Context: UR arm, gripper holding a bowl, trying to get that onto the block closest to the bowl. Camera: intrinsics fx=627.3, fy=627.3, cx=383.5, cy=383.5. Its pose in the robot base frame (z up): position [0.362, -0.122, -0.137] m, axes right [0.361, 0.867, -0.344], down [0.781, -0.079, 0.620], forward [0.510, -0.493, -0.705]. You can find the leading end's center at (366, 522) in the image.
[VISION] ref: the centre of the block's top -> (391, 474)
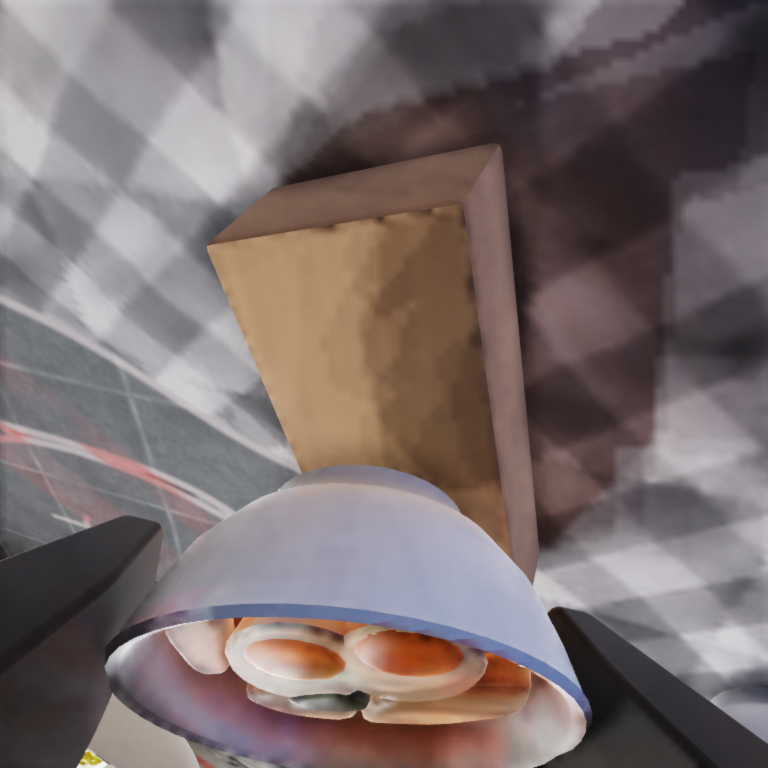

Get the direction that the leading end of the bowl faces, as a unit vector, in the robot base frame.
[-0.17, -0.21, -0.96]

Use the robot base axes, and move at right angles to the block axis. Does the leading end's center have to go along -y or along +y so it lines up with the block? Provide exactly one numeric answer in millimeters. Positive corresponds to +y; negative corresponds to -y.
0.4

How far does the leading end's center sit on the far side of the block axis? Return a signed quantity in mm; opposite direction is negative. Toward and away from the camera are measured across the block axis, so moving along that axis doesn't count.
0.3

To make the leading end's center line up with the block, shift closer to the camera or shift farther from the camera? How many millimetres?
closer, 0.3 mm

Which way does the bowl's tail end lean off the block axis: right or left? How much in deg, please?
right, 16°

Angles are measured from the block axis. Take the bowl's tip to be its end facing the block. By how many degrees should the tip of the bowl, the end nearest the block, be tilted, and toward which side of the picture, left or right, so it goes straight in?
16° to the right

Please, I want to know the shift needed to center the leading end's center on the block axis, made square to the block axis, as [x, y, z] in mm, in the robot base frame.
[-0.1, 0.4, 0.0]

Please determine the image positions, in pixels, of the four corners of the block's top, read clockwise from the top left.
(191, 225), (464, 205), (531, 646), (355, 608)

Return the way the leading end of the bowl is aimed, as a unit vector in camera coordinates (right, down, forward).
[0.09, -0.72, 0.69]

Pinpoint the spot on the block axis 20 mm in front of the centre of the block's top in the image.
(323, 621)

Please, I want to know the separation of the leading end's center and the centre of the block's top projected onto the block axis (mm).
7.5 mm

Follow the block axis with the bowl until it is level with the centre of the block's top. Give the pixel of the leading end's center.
(389, 474)

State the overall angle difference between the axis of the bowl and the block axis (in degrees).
16°
